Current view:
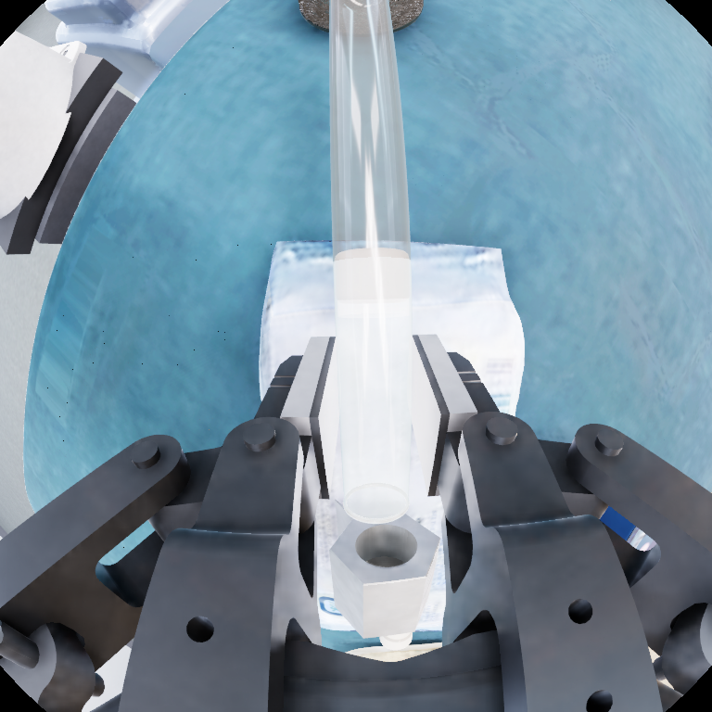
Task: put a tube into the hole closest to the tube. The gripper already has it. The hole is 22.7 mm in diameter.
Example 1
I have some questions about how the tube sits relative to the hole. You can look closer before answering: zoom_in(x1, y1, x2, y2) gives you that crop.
zoom_in(200, 210, 630, 640)
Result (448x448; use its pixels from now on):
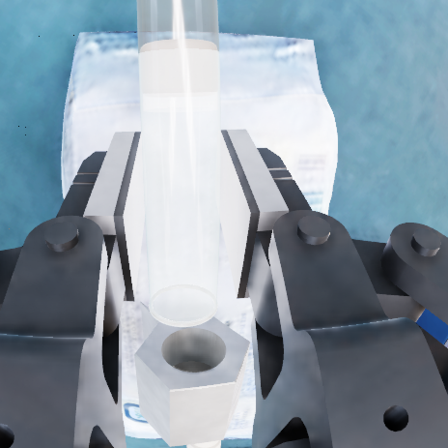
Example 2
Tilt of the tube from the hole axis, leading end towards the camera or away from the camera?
towards
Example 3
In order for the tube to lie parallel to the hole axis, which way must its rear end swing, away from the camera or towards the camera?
towards
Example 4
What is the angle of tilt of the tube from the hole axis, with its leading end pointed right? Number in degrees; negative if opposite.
1.1
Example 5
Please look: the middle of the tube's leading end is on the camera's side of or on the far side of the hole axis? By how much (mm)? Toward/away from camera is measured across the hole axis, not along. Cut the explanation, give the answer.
5 mm to the camera's side
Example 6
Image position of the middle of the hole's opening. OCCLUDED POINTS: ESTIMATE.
(193, 348)
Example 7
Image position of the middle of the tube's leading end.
(183, 305)
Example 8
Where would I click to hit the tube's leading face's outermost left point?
(148, 305)
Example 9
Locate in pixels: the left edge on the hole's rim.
(161, 347)
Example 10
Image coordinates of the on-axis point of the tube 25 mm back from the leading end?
(182, 231)
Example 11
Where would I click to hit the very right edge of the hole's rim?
(226, 348)
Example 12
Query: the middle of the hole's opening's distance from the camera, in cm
12.5 cm
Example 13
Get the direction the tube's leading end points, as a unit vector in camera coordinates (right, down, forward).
[0.03, 0.98, 0.19]
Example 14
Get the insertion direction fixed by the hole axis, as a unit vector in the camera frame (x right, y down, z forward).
[0.02, 0.98, 0.22]
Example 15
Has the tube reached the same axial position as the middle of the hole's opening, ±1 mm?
no
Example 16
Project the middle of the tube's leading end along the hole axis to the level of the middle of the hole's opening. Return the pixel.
(182, 358)
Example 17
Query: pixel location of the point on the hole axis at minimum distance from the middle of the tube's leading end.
(196, 296)
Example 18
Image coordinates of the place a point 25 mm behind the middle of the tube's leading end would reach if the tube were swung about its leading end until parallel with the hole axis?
(184, 233)
